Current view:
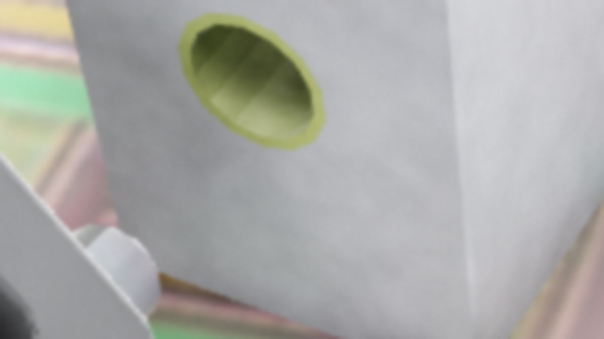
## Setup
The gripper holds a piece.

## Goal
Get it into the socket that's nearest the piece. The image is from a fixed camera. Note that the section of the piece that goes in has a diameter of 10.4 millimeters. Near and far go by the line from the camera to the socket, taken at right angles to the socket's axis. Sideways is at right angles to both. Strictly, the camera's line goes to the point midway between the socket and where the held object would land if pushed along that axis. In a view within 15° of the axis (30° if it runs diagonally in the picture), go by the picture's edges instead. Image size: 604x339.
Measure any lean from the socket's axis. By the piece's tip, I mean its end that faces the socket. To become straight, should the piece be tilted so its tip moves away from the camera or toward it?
It should be tilted so its tip moves toward the camera.

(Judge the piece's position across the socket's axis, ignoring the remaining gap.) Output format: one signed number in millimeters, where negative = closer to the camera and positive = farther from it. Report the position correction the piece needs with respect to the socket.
-6.3

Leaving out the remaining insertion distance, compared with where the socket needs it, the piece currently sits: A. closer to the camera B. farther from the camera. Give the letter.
B

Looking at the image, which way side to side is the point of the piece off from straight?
Right

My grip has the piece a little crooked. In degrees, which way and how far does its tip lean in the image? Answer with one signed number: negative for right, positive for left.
-4°
